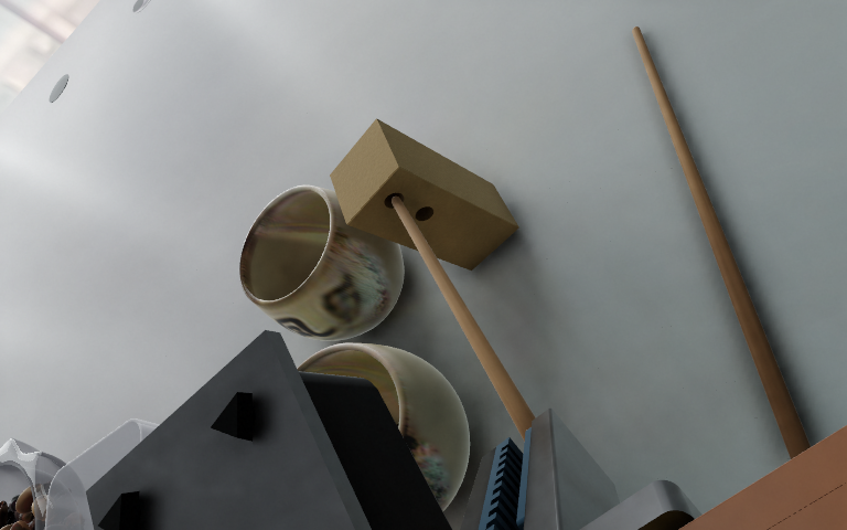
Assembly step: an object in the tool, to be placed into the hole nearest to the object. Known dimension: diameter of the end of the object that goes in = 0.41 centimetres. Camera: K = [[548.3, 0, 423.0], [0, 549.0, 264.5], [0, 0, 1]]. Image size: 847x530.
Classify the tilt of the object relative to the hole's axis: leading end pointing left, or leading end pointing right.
Left
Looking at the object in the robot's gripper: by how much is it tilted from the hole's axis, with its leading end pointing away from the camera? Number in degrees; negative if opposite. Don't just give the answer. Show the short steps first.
If it were straight, the object would be seen about 47° from end-on
It's seen about 41° from end-on
Its back end leans 47 - 41 = 6° closer to the camera, so its leading end points farther from the camera
=> 6
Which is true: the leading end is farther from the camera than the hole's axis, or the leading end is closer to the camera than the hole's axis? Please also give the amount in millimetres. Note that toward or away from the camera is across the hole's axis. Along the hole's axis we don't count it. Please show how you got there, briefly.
Leading end at [394, 198], hole at [394, 200]
Gap along the axis ≈ 2.1 mm
Pushed straight in, it lands at [393, 194]
Its miss has a component of 5.8 px closer to the camera
Scale that way ≈ 1.74 px/mm
Offset = 5.8 / 1.74 = 3.3 mm
=> 3.3 mm closer
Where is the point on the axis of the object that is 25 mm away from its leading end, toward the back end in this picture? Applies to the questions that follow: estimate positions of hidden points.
[417, 237]
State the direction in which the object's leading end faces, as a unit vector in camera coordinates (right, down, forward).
[-0.37, -0.65, 0.67]
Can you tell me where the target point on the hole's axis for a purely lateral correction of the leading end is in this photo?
[395, 204]
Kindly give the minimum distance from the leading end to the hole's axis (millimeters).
3.4
